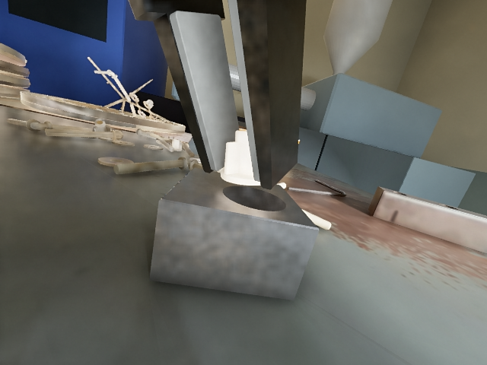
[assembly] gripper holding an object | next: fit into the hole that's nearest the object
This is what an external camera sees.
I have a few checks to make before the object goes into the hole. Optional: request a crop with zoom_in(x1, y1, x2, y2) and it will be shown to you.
zoom_in(200, 110, 350, 260)
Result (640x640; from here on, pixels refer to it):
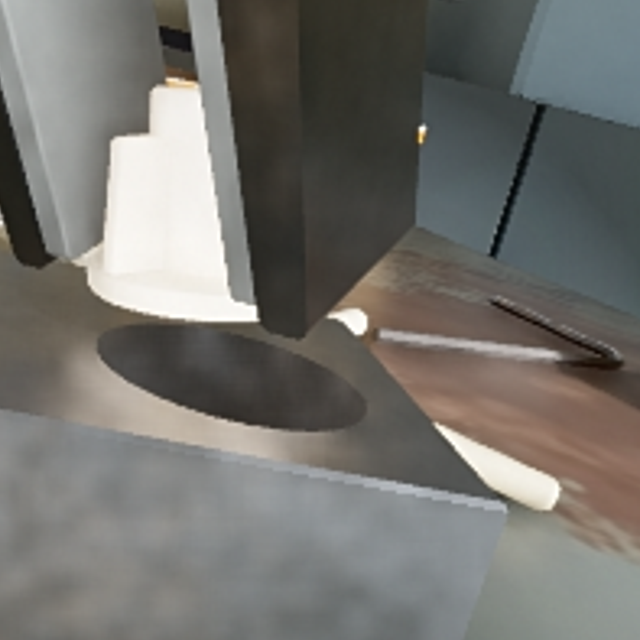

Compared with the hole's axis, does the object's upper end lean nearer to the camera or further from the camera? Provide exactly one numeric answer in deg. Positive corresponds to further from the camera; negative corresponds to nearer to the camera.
-3

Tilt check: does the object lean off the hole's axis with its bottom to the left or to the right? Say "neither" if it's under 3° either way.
Right

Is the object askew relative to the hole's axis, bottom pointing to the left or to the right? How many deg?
10° right
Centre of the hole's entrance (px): [231, 370]
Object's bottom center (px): [209, 285]
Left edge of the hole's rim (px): [98, 336]
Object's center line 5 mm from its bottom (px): [212, 235]
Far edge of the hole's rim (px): [237, 334]
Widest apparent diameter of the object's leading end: 245 px
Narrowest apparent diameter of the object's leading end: 64 px
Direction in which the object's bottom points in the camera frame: [-0.04, 0.96, 0.29]
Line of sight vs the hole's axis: 72°
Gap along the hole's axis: 8 mm
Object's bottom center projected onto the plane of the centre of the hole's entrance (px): [191, 361]
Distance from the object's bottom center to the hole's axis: 4 mm
